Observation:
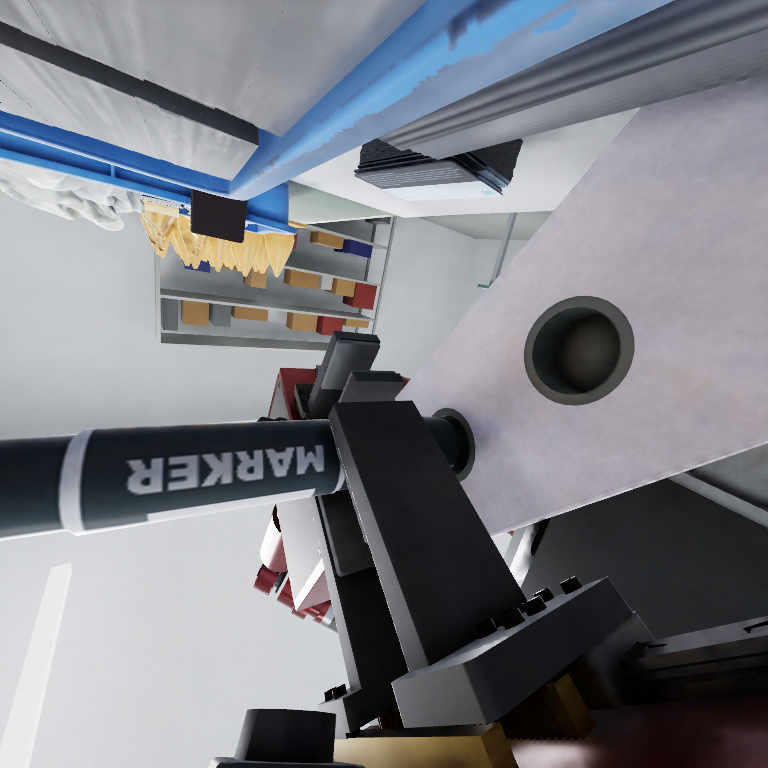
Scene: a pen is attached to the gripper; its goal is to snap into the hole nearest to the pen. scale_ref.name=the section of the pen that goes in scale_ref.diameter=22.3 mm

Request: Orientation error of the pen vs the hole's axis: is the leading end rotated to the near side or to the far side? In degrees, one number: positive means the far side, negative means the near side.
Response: 1
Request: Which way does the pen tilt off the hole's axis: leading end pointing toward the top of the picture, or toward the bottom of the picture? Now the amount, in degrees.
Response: 0°
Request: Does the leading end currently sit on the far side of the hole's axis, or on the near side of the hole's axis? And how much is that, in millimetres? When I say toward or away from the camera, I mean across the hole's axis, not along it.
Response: 2.0 mm to the far side
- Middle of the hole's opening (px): (447, 444)
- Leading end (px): (440, 444)
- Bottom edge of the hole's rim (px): (451, 475)
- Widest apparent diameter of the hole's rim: 61 px
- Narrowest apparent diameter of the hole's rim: 39 px
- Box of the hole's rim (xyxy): [429, 415, 469, 475]
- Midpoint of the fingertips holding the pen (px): (356, 441)
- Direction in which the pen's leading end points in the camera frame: [0.86, 0.02, 0.52]
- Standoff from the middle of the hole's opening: 2.2 mm
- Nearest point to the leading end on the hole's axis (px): (443, 445)
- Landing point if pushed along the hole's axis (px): (444, 443)
